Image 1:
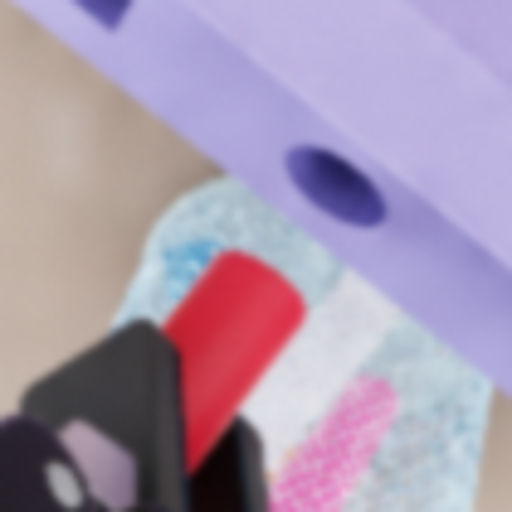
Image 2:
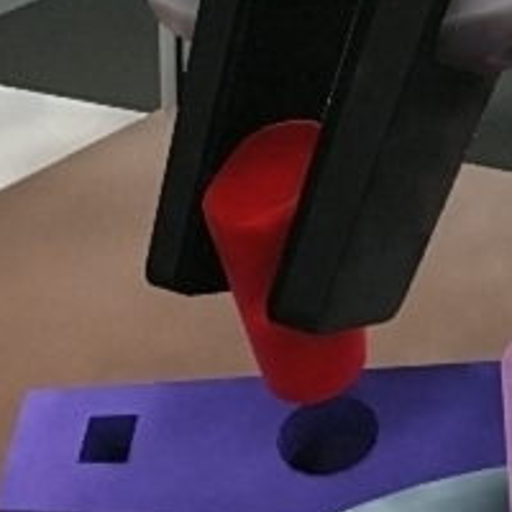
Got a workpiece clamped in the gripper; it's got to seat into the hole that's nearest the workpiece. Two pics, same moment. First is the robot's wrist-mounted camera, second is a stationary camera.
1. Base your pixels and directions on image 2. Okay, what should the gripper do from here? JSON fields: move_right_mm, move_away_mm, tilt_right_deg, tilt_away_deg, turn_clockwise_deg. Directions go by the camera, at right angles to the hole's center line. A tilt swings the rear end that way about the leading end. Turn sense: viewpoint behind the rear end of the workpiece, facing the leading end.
{"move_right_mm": 0.1, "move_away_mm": -1.7, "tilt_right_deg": 2, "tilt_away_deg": 3, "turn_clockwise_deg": 0}
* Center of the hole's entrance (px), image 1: x=334, y=187
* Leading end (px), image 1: x=265, y=281
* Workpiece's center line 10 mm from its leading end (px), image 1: x=222, y=337
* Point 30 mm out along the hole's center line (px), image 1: x=217, y=353
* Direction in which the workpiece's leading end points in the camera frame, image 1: [0.59, -0.79, 0.19]
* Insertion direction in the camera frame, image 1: [0.56, -0.79, 0.24]
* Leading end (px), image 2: x=314, y=366
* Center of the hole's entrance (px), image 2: x=326, y=435
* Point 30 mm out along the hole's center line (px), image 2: x=307, y=326
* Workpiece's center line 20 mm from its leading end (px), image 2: x=294, y=285
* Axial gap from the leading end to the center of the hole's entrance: 18 mm
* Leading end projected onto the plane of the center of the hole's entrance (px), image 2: x=324, y=427
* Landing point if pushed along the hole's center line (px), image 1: x=336, y=181
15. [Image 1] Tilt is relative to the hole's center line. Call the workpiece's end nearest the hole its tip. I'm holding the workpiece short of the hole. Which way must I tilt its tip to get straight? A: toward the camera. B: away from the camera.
B
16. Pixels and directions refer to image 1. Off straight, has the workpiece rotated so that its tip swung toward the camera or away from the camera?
Toward the camera
